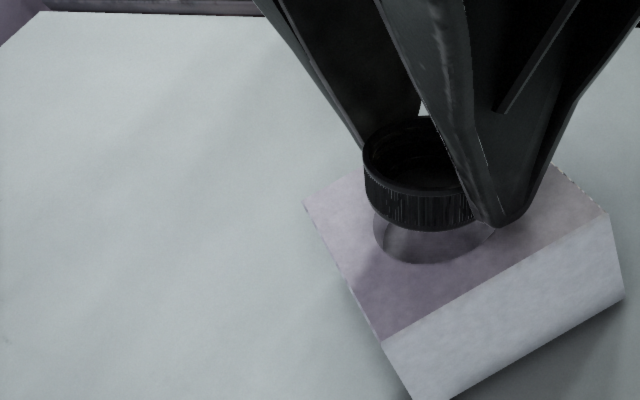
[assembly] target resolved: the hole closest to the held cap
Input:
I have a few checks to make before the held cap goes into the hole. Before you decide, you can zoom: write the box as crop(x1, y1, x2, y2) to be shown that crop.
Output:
crop(350, 70, 610, 330)
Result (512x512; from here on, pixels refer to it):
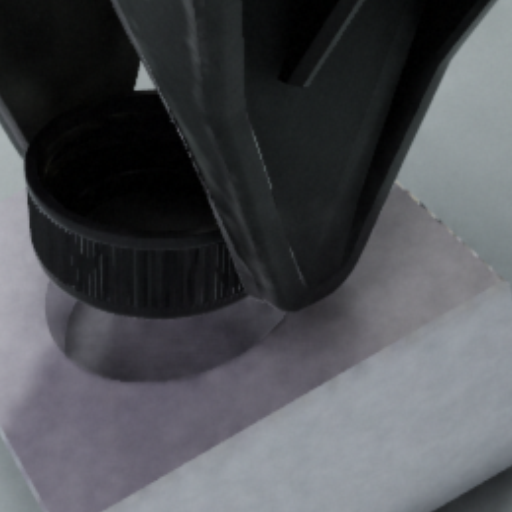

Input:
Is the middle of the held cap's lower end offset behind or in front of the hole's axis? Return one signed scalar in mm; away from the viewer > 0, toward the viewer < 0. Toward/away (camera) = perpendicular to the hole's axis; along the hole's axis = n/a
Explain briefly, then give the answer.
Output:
Leading end at [157, 246], hole at [172, 276]
Gap along the axis ≈ 5.5 mm
Pushed straight in, it lands at [170, 277]
Its miss has a component of 0.7 px toward the viewer
Scale that way ≈ 5.86 px/mm
Offset = 0.7 / 5.86 = 0.1 mm
So: -0.1

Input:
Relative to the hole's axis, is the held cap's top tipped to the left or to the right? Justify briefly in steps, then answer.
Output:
Leading end at [157, 246]
10 mm back along its center line: [158, 176]
If it were straight, that would be at [132, 187]
The difference has a component of 27.9 px to the right
At about 8.91 px/mm, that's 27.9 / 8.91 = 3.1 mm
Its top leans asin(3.1 / 10) = 18° that way, so its leading end points to the left
So: right

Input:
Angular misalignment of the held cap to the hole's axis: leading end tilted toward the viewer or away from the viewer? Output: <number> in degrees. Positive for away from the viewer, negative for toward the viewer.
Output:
-4
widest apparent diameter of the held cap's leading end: 250 px
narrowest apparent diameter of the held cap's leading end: 149 px
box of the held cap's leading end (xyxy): [34, 176, 284, 326]
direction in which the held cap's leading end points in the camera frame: [0.08, 0.79, 0.60]
